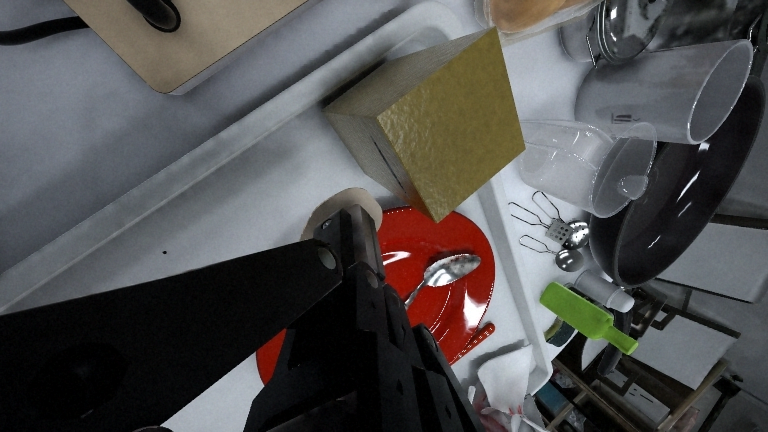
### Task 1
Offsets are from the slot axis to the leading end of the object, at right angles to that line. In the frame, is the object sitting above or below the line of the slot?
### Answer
Below

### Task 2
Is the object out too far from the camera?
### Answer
No

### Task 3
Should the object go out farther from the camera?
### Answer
Yes

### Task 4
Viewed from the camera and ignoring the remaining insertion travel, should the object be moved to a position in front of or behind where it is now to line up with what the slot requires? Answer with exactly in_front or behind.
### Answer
behind

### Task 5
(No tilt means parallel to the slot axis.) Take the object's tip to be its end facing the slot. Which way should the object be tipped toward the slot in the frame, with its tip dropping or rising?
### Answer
dropping

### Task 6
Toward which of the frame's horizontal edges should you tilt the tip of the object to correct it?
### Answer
Toward the bottom edge

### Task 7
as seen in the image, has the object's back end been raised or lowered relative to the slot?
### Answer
it's been lowered.
